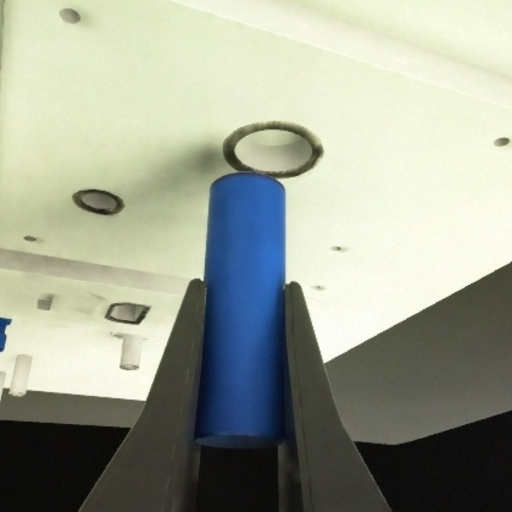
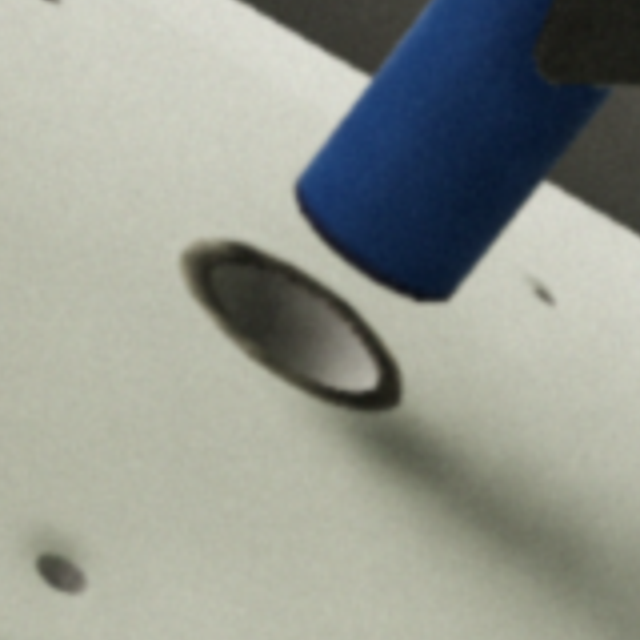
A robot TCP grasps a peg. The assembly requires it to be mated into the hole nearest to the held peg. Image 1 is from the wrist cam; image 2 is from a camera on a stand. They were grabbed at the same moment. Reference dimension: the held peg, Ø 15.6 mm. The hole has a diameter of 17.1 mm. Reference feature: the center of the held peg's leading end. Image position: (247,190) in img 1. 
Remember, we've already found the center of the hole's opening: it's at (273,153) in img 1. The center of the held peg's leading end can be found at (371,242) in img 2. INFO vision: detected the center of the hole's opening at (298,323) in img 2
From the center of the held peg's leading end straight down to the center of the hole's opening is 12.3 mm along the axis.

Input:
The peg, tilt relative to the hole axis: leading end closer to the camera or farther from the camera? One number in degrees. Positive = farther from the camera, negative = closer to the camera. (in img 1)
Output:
0
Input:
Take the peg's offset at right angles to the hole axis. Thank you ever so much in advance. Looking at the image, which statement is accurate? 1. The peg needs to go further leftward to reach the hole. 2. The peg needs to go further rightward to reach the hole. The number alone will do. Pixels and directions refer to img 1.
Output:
2
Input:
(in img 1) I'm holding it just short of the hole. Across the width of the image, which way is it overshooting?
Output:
To the left.
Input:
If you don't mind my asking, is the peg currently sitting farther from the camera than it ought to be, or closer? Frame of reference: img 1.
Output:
closer
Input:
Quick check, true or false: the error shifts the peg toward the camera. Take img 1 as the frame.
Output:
True
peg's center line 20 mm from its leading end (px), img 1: (244,281)
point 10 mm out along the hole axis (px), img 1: (273,192)
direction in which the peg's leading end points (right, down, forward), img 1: [0.01, -0.88, 0.47]
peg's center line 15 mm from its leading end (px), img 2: (481,101)
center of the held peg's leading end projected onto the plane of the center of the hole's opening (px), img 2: (286,354)
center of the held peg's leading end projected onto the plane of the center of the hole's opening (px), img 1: (249,141)
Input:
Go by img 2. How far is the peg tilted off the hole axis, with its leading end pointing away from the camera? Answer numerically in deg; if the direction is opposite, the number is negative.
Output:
0
